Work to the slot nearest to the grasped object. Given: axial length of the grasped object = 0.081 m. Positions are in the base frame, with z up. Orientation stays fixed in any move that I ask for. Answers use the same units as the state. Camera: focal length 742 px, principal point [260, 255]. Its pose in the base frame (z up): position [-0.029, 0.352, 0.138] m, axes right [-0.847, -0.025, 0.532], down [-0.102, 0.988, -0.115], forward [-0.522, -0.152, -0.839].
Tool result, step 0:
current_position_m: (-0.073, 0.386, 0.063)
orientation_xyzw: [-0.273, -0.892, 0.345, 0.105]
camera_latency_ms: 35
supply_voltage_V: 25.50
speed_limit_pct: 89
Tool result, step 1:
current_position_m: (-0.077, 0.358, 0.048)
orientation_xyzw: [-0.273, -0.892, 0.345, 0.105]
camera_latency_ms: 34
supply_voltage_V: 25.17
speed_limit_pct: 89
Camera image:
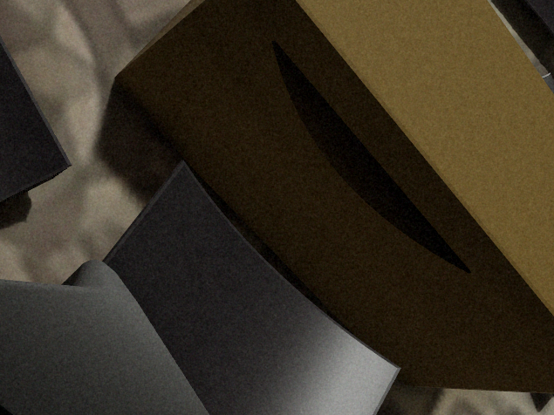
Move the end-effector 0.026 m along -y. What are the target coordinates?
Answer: (-0.077, 0.332, 0.048)
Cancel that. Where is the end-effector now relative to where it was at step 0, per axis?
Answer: (-0.004, -0.028, -0.015)
